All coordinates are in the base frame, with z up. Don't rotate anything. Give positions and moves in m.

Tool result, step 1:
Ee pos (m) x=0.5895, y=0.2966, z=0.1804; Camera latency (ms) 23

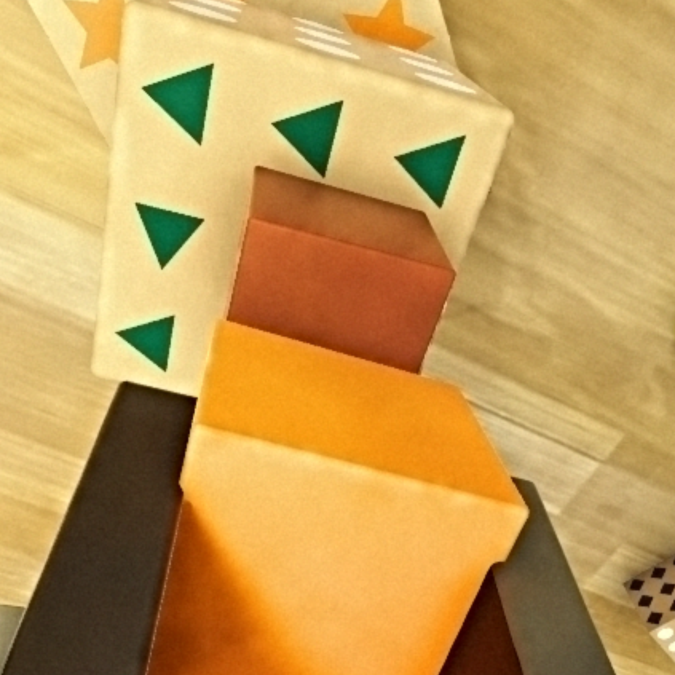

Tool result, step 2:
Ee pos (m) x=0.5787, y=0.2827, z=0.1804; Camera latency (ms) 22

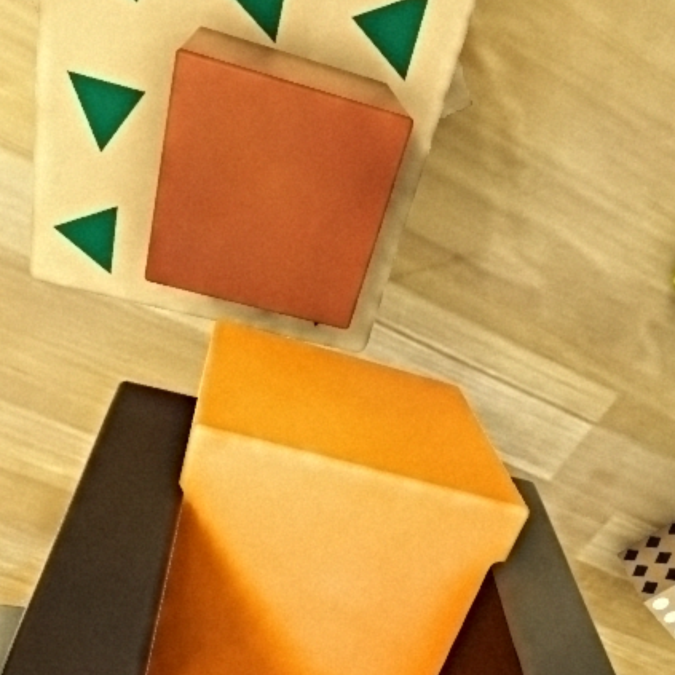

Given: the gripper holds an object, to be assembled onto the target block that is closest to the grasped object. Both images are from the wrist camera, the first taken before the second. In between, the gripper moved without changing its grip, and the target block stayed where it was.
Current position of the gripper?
x=0.5787, y=0.2827, z=0.1804

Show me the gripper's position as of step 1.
x=0.5895, y=0.2966, z=0.1804

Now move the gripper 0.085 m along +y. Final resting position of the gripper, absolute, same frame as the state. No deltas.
x=0.5787, y=0.3677, z=0.1804

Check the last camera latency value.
22 ms
